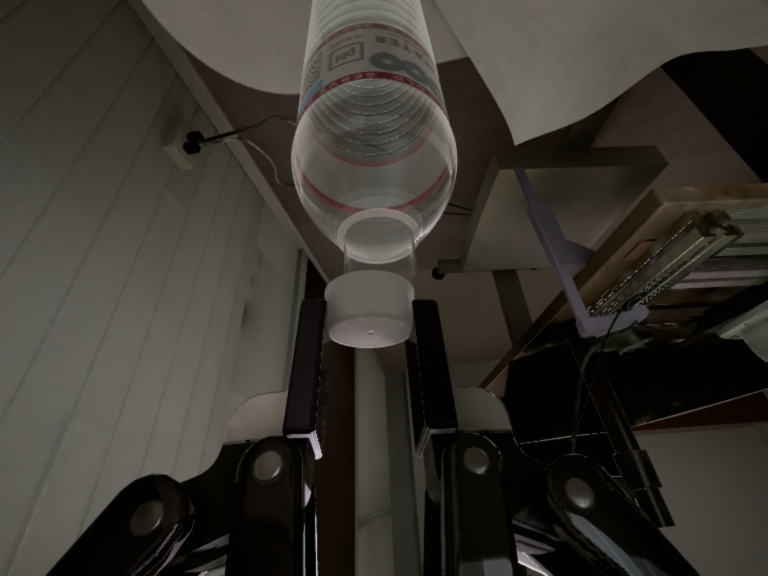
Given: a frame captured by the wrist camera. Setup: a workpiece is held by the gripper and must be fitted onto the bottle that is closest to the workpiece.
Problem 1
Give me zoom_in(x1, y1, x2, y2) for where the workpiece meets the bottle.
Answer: zoom_in(250, 150, 450, 350)
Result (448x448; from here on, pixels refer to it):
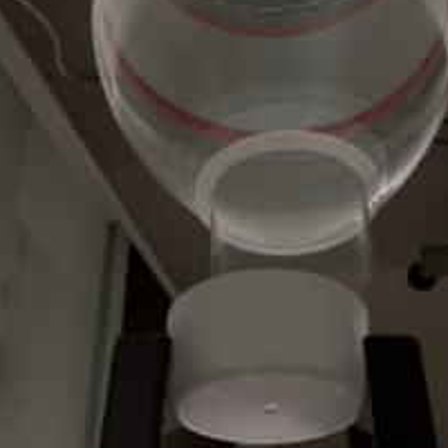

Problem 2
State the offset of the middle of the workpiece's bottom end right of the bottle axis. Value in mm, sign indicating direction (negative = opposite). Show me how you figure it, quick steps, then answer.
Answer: Leading end at (268, 323), bottle at (288, 203)
Gap along the axis ≈ 21.2 mm
Pushed straight on, it lands at (264, 203)
Its miss has a component of 23.8 px left
Scale that way ≈ 6.54 px/mm
Offset = 23.8 / 6.54 = 3.6 mm
Answer: -3.6

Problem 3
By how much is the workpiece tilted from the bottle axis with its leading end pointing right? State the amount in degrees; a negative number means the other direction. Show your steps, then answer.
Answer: Leading end at (268, 323)
10 mm back along its center line: (269, 390)
If it were straight, that would be at (270, 389)
The difference has a component of 0.7 px left
At about 7.62 px/mm, that's 0.7 / 7.62 = 0.1 mm
Its back end leans asin(0.1 / 10) = 1° that way, so its leading end points right
Answer: 1

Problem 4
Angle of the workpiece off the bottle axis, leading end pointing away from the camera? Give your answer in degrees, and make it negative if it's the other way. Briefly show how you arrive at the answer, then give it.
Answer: If it were straight, the workpiece would be seen about 60° from end-on
It's seen about 61° from end-on
Its back end leans 61 - 60 = 1° farther from the camera, so its leading end points closer to the camera
Answer: -1

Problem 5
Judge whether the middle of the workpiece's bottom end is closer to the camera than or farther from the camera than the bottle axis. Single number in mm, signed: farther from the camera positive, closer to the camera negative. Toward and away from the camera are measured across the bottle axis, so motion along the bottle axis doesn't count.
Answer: -0.2

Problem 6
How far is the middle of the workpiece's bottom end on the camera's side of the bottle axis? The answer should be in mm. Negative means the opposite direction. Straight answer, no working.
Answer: 0.2

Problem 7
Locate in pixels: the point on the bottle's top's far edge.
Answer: (289, 257)

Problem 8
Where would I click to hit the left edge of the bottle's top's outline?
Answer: (194, 206)

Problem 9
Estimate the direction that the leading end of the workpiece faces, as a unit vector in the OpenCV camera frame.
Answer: [-0.04, -0.87, 0.50]

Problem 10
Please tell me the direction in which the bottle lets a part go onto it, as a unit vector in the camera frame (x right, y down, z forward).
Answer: [-0.05, -0.86, 0.51]

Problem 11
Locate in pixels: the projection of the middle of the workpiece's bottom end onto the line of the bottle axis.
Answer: (294, 323)

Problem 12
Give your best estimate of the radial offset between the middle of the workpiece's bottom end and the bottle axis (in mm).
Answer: 3.6

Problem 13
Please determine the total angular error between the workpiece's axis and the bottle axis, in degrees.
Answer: 1
